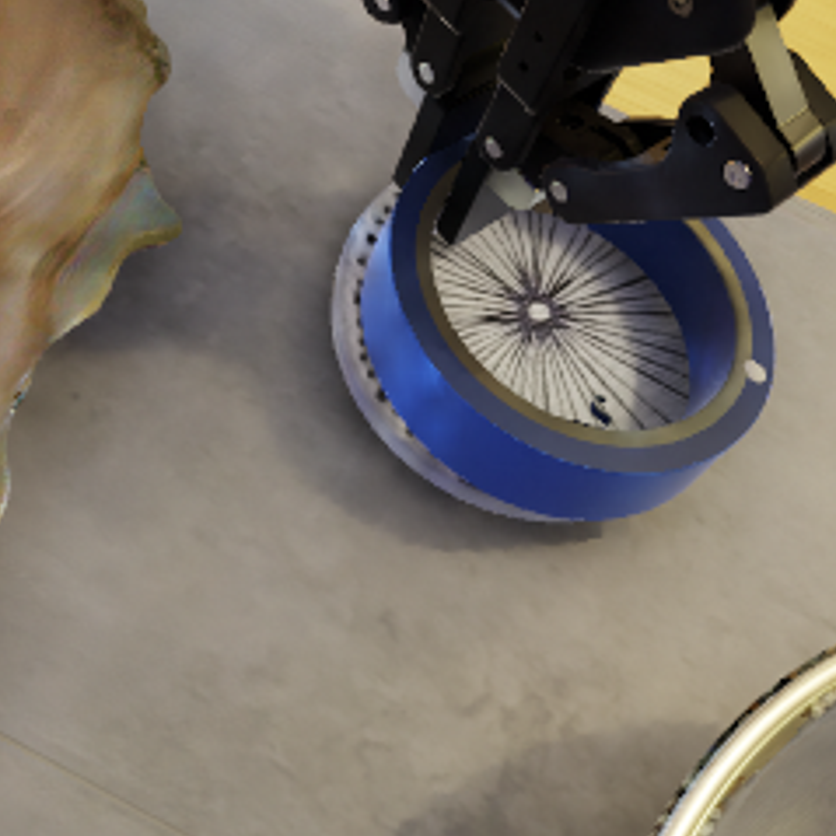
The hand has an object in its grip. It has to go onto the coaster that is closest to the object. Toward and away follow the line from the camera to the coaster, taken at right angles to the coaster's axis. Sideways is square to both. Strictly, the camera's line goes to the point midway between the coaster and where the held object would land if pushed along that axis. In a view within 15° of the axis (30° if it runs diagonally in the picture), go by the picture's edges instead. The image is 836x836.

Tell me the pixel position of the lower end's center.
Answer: [549, 334]
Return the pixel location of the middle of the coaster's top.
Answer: [537, 312]
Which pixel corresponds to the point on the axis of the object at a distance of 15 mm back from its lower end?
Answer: [572, 302]
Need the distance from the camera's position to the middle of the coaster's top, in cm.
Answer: 31.6 cm
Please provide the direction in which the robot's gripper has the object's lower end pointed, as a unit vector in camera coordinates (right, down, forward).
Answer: [-0.30, 0.62, 0.72]
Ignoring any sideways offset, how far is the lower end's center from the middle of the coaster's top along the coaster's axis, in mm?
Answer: 9.2 mm
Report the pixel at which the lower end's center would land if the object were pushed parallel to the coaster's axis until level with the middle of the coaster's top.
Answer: [538, 352]
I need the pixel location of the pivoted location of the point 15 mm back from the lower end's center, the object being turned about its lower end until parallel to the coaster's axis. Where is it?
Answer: [567, 304]
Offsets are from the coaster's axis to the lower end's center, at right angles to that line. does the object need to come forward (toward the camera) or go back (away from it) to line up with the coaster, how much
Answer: back, 10.1 mm
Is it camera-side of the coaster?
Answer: Yes.
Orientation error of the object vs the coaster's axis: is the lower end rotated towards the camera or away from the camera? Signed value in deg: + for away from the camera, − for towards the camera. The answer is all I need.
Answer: -5
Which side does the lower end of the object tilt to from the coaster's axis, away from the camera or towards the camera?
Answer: Towards
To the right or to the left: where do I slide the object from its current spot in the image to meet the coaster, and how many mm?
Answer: To the left, 5.2 mm
